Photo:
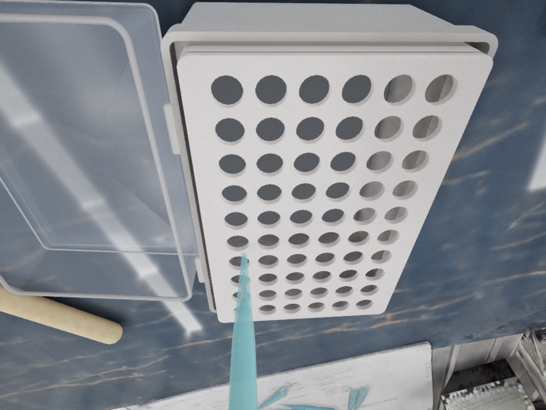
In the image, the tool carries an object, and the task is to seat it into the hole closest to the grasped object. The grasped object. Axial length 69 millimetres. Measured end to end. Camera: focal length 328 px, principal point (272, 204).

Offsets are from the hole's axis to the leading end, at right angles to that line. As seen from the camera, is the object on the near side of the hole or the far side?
far
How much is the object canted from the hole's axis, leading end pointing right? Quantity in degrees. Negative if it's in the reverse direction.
1
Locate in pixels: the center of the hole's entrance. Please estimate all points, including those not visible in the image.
(237, 243)
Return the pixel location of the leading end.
(244, 253)
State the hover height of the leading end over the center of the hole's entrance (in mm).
2.7 mm
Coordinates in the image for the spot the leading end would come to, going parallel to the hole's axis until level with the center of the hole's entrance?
(244, 247)
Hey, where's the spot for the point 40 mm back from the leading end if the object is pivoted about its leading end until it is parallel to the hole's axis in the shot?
(245, 377)
